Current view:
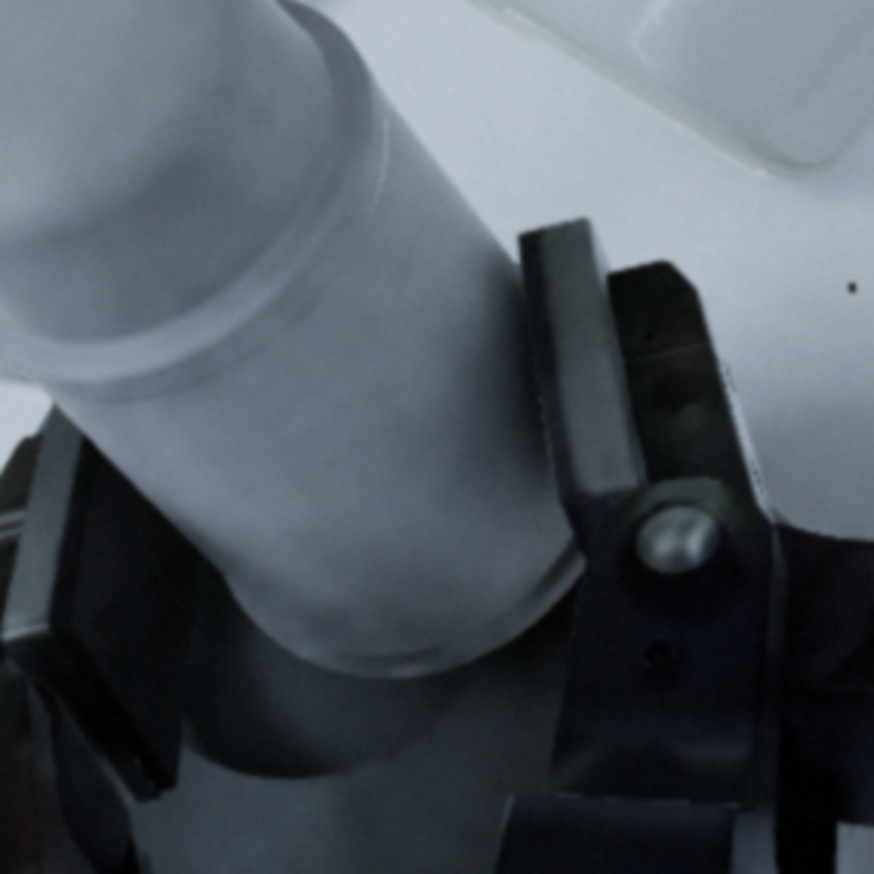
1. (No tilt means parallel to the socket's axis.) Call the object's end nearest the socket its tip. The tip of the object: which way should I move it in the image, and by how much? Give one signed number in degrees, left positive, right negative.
3°
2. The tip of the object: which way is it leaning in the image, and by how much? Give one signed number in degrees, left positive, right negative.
-3°
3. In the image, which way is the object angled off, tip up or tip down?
Tip down
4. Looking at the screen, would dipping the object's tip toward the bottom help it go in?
No
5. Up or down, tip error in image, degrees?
Down 5°
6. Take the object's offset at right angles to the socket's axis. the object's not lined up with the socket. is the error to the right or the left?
to the right
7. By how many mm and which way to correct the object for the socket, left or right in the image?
14 mm left
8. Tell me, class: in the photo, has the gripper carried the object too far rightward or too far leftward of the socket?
It has carried it too far rightward.
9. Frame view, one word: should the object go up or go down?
down
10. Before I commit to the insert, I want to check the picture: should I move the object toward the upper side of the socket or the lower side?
Move it toward the lower side in the picture.
